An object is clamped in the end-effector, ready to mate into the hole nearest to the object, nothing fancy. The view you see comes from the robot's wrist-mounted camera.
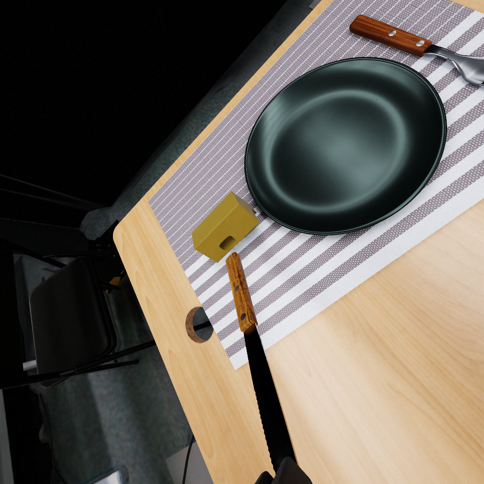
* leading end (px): (232, 256)
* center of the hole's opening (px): (227, 243)
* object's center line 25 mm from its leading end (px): (235, 270)
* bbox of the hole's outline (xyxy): [219, 235, 235, 250]
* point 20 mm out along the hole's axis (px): (231, 253)
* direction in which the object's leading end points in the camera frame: [-0.18, -0.49, 0.86]
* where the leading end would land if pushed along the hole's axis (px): (228, 247)
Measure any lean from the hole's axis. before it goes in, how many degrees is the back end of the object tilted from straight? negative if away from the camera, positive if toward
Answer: +6.2°
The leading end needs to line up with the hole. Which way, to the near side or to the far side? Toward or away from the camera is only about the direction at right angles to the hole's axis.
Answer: near side
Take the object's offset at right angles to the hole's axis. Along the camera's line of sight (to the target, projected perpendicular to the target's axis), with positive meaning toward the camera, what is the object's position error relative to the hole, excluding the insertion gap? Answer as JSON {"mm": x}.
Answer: {"mm": -7}
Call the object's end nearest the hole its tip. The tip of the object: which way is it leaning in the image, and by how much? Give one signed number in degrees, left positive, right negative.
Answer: -3.4°
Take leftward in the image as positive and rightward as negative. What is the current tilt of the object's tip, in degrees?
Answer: -3.4°
